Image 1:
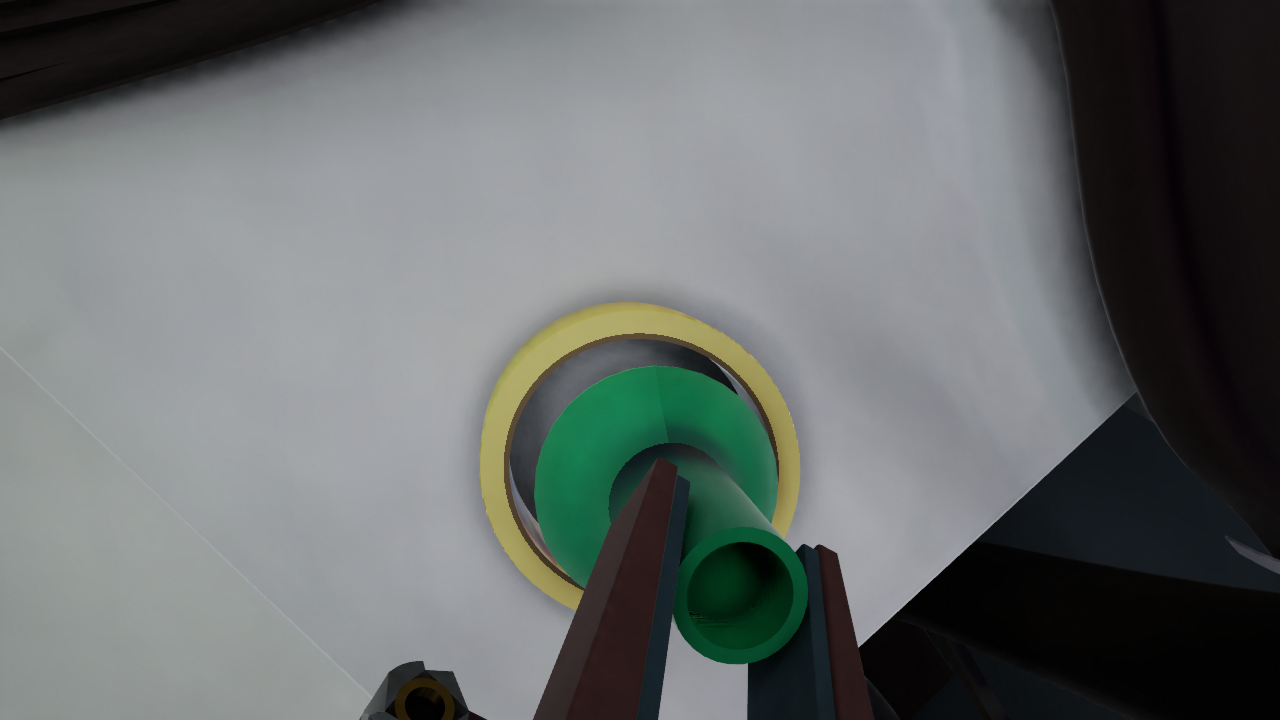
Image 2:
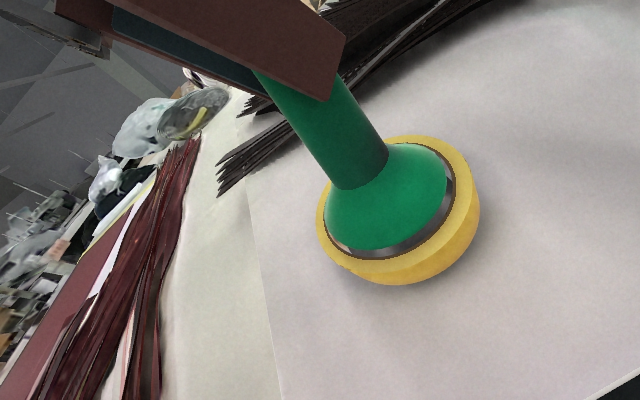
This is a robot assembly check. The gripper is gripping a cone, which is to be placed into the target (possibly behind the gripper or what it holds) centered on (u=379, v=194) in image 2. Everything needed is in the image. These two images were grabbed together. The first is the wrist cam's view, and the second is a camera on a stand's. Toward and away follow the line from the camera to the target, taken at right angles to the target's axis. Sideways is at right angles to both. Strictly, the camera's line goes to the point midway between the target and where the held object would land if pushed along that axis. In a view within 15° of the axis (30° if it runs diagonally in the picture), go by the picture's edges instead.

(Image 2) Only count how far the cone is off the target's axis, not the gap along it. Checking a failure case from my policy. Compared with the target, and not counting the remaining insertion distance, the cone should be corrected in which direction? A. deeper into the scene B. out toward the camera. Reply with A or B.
A
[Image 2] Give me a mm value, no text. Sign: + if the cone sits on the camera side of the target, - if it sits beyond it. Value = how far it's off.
5
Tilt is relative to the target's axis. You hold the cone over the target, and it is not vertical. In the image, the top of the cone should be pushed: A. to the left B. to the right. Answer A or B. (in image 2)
A
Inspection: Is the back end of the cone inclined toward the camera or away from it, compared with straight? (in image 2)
The back end is inclined 2° away from the camera.
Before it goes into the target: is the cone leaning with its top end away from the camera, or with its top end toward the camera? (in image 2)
away
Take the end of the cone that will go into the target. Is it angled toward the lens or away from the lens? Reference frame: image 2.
Toward the lens
